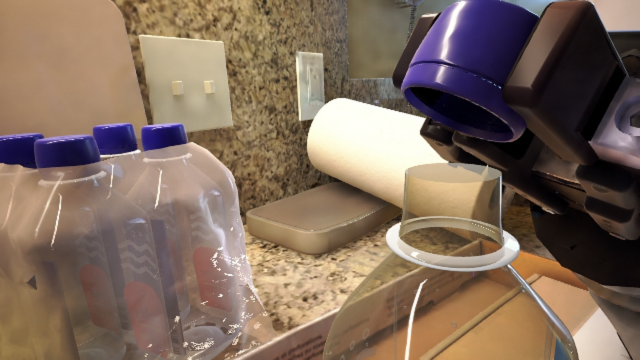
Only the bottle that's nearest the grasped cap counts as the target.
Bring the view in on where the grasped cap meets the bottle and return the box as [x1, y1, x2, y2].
[320, 0, 590, 270]
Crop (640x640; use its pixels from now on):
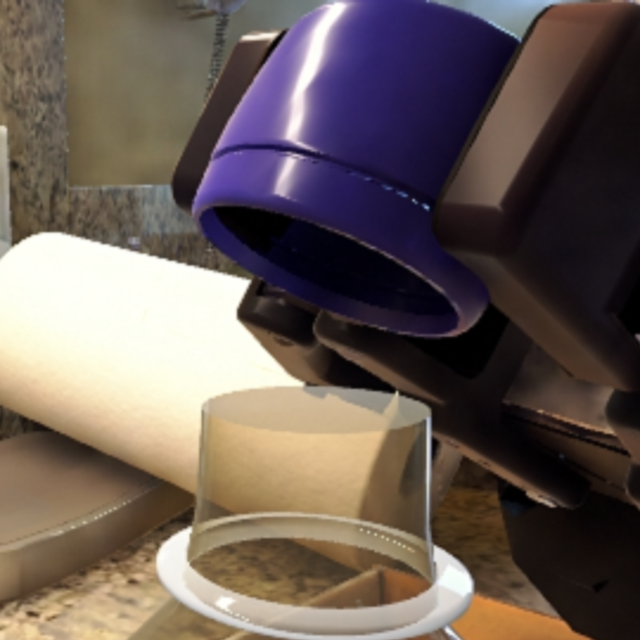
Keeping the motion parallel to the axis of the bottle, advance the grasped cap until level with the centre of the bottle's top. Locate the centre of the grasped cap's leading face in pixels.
[316, 411]
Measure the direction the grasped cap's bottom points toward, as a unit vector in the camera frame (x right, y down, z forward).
[-0.46, 0.89, 0.05]
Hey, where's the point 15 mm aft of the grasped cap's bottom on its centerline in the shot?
[393, 138]
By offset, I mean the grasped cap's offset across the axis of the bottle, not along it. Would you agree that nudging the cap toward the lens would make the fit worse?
Yes
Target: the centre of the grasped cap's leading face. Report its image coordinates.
[321, 272]
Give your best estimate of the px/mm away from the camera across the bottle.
2.1
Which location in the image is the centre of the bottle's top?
[311, 406]
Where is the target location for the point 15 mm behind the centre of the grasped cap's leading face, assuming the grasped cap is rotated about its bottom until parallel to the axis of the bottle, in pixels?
[327, 115]
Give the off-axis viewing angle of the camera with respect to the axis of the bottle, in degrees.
77
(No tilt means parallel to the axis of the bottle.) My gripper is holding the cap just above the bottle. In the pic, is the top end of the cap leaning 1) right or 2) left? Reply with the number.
1
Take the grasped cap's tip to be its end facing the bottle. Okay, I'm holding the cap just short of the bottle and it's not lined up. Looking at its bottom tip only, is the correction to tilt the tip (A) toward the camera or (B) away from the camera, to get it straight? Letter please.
B
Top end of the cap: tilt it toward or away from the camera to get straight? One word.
toward
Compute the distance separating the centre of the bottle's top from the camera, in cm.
9.9 cm
